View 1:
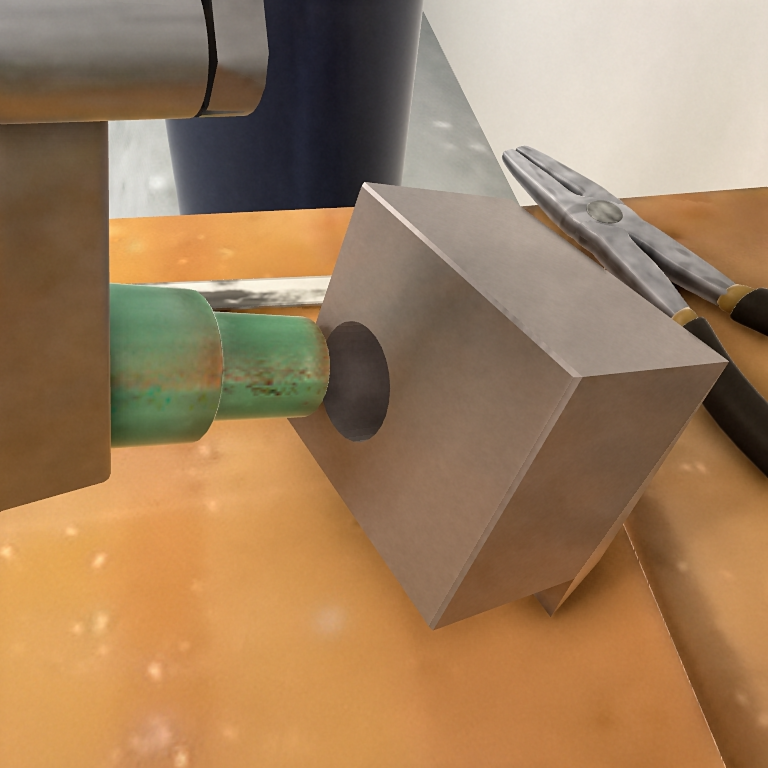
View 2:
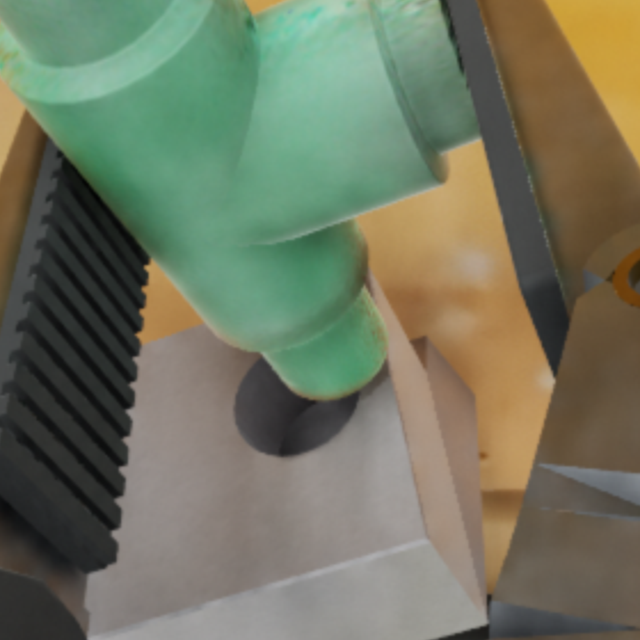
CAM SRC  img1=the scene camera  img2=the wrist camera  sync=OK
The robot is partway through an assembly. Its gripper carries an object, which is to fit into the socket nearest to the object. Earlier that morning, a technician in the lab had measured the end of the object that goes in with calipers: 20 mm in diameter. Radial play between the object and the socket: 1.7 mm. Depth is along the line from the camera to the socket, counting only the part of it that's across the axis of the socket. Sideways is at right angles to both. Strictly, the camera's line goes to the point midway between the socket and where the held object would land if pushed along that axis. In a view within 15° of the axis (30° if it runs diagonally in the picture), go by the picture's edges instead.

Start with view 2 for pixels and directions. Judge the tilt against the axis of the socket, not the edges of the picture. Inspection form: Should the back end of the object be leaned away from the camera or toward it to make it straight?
The back end should be leaned 4° away from the camera.
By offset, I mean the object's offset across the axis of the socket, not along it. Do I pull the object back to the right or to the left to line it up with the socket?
left
